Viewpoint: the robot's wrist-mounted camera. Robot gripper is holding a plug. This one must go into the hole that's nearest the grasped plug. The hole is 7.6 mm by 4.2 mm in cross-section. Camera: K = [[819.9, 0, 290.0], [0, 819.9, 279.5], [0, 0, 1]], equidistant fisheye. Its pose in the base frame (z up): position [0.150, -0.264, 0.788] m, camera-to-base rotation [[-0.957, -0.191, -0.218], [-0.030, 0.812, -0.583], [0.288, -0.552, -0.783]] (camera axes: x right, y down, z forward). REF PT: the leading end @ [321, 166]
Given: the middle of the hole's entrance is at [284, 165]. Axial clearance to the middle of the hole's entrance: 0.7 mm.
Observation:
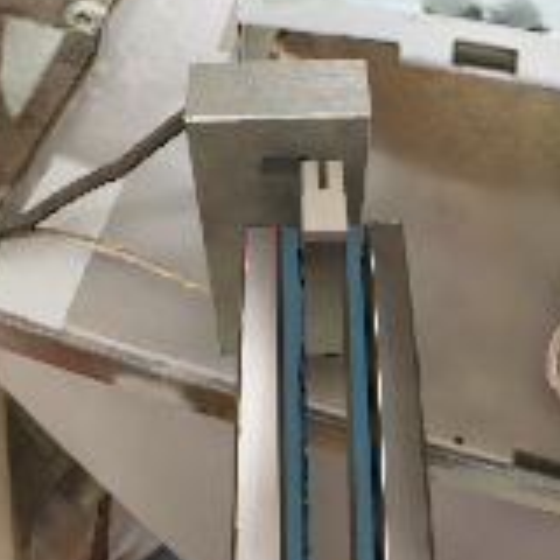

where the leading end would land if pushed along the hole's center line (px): [321, 163]
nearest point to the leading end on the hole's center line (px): [284, 168]
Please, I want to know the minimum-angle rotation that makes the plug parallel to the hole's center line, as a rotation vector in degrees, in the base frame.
[5, 0, -1]
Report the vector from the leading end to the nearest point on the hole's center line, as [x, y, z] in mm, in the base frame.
[5.6, 0.3, -2.0]
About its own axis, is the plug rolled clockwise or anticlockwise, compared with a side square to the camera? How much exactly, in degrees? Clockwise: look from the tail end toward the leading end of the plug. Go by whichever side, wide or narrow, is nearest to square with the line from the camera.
Hard to tell from this view: somewhere between 9° clockwise and 20° anticlockwise. A closer look or another angle would help.
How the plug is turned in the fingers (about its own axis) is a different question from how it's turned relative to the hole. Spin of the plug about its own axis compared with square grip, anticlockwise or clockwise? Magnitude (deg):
Can't tell exactly from this view: probably between 24° clockwise and 6° anticlockwise. A closer look or another angle would help.
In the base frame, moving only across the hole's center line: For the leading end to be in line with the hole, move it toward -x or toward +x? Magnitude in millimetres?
5.6 mm +x
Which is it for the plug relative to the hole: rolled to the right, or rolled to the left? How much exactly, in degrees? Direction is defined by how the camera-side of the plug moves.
Unclear from this view: probably between 26° left and 3° right. I'd look again from closer, or from another side.
